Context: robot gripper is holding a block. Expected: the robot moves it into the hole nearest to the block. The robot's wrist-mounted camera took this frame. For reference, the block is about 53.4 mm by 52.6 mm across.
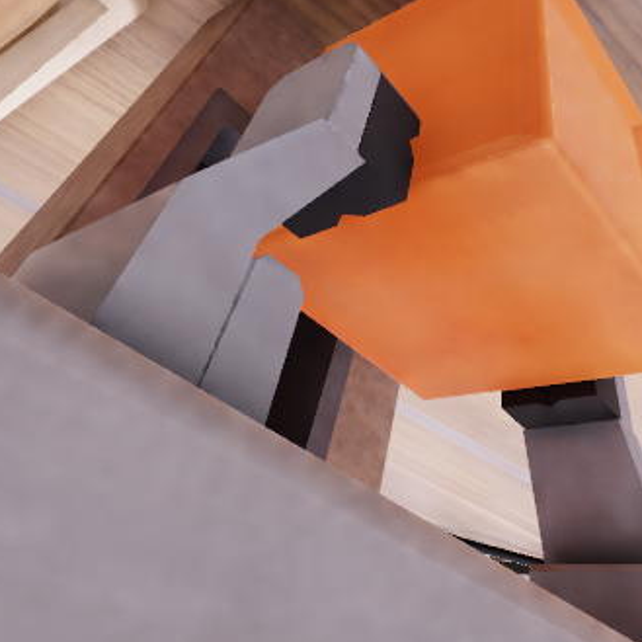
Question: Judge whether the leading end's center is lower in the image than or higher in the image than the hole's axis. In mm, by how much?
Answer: 8 mm higher
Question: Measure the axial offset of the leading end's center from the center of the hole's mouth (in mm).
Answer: 31
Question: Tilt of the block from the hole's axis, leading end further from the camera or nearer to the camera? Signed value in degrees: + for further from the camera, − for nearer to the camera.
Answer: -1
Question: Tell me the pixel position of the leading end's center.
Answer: (368, 211)
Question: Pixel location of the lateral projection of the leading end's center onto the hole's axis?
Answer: (362, 257)
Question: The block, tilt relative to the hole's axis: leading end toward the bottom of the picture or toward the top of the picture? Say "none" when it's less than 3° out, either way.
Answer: none
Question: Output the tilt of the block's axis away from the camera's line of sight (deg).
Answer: 53
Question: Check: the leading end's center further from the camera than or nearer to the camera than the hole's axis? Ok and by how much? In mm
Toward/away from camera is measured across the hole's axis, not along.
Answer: 5 mm further
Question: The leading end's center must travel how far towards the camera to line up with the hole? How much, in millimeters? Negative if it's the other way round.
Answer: 5
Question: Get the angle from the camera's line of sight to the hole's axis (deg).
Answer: 40
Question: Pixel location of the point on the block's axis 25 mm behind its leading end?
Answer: (469, 177)
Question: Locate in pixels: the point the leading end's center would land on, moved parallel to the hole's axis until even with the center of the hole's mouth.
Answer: (270, 242)
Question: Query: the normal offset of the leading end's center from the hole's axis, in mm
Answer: 10
